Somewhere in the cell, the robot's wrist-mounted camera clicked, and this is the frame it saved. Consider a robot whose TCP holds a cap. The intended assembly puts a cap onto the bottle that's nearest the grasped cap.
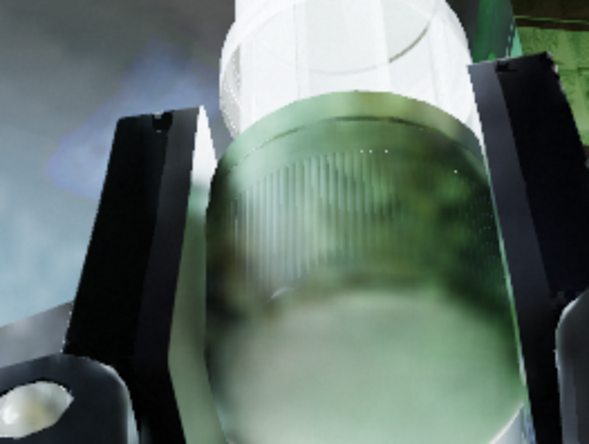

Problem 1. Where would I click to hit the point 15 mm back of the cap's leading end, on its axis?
(364, 339)

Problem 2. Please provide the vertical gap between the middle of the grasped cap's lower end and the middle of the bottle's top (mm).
5.0

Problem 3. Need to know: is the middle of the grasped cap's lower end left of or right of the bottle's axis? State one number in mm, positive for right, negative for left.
-0.2

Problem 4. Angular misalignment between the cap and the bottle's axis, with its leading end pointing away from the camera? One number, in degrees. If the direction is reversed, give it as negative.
1

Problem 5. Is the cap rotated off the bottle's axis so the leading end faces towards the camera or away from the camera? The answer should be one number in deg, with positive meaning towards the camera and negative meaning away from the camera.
-1

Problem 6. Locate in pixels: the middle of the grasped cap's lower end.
(354, 200)

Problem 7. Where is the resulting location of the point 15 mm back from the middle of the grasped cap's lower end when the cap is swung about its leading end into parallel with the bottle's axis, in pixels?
(365, 340)

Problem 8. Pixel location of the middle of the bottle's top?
(354, 173)

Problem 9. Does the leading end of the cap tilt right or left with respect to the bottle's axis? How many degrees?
0°

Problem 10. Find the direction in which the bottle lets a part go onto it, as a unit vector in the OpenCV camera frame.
[-0.05, -0.56, 0.83]

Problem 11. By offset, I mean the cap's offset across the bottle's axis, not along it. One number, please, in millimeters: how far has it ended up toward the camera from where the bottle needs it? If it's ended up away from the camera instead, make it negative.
+1.8 mm

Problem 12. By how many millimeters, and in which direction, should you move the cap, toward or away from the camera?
1.8 mm away from the camera

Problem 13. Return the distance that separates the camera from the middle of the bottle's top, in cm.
14.0 cm

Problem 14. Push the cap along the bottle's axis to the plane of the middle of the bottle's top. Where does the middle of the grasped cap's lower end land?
(350, 159)
